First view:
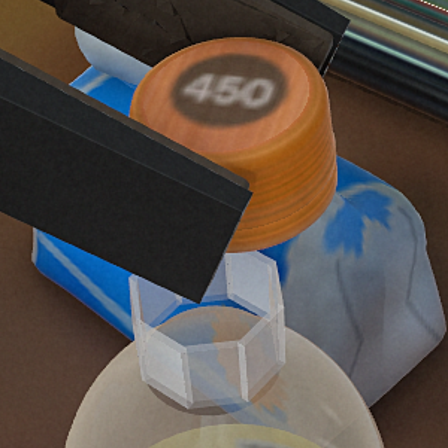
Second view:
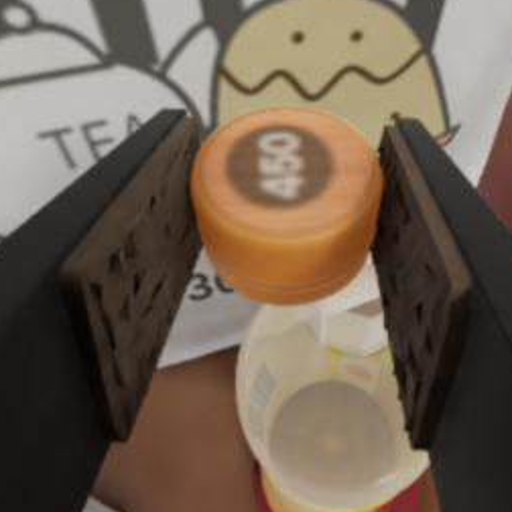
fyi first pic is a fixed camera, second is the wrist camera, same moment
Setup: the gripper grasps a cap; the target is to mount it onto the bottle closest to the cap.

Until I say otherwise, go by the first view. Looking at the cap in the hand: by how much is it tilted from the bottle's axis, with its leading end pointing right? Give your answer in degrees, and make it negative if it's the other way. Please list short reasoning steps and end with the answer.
Leading end at x=240, y=183
10 mm back along its center line: x=233, y=138
If it were straight, that would be at x=238, y=137
The difference has a component of 4.7 px left
At about 6.33 px/mm, that's 4.7 / 6.33 = 0.7 mm
Its rear end leans asin(0.7 / 10) = 4° that way, so its leading end points right
Final answer: 4
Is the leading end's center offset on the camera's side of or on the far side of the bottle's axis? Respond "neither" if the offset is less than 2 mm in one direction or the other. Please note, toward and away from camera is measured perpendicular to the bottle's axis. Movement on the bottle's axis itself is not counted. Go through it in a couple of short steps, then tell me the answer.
The first view: leading end at x=240, y=183, bottle at x=205, y=292
The second view: leading end at x=288, y=230, bottle at x=361, y=267
Let g be the gap along the axis, d the offset away from the first view's camera, and s the offset to the right in the first view
s ≈ 7.2 mm
In the first view it looks 17.1 mm out along the axis: 0.66 g + 0.75 d - 0.02 s = 17.1
In the second view it looks 4.6 mm out along the axis: 0.56 g - 0.5 d + 0.66 s = 4.6
Solving: g = 11.3 mm, d = 13.0 mm
Final answer: far side
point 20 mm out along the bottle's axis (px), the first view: x=196, y=205
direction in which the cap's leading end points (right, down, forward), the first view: [0.10, 0.61, 0.78]
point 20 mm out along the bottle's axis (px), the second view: x=371, y=204
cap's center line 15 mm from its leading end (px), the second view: x=287, y=179
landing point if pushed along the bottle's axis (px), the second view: x=290, y=263
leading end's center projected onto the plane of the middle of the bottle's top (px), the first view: x=243, y=232
